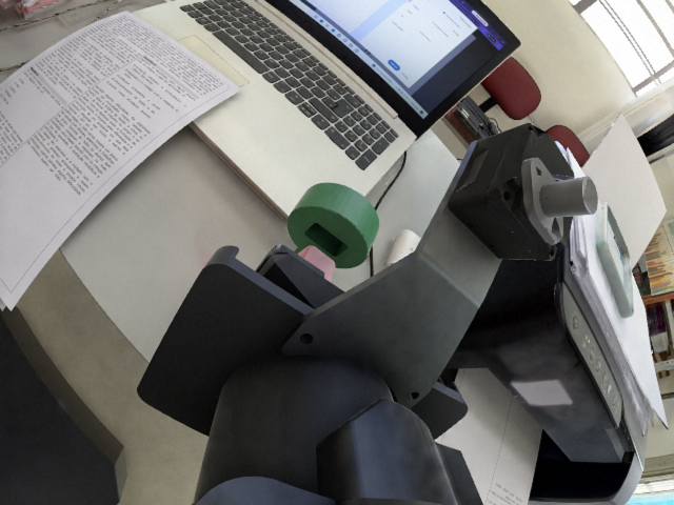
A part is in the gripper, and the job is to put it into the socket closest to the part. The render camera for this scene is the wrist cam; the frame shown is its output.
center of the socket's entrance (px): [325, 240]

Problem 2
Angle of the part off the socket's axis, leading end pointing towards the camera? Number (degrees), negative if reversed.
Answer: -3

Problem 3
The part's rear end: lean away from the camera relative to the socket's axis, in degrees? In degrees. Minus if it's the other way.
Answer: -3
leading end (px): [317, 256]
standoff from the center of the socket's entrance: 13.8 mm
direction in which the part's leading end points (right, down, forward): [0.30, -0.74, 0.60]

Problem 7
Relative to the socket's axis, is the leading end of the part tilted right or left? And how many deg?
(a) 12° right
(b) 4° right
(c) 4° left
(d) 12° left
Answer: c

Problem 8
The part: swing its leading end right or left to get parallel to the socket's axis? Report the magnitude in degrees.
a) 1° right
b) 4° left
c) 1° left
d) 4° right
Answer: d
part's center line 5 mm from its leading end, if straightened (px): [314, 262]
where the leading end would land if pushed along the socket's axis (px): [326, 241]
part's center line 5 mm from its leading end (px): [314, 262]
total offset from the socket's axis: 0.6 mm
